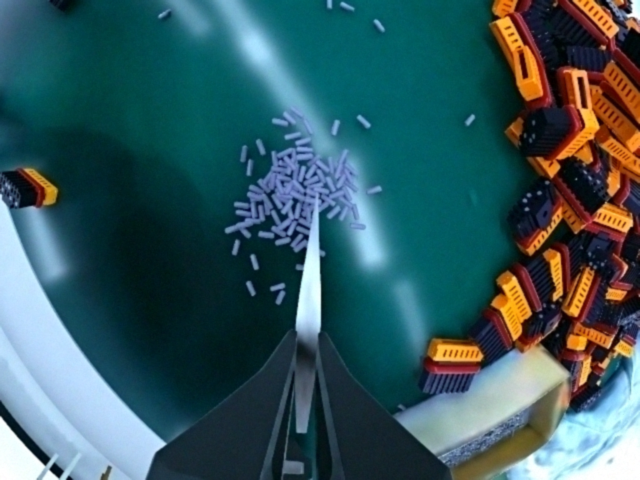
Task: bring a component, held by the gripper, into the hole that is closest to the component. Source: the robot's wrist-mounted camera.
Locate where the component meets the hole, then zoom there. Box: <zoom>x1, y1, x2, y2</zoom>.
<zoom>250, 380, 350, 480</zoom>
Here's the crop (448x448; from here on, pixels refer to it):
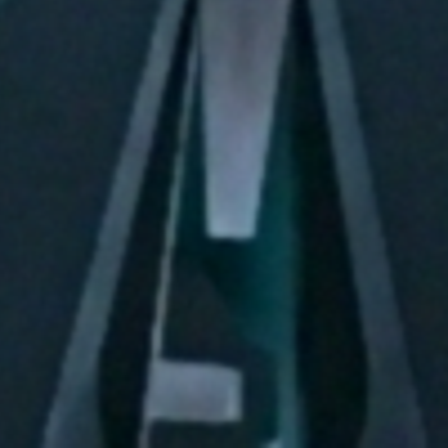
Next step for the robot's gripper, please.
Tilt the component's tail end 3° right and 5° to the far side, pivoting on its leading end. Shift the component 3 mm left and 5 mm to the near side. Then slide it straight in.
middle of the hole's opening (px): (181, 390)
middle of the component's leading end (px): (230, 232)
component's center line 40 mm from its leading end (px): (243, 15)
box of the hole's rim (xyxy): [127, 361, 233, 419]
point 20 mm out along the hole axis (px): (192, 312)
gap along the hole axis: 32 mm
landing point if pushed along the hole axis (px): (209, 366)
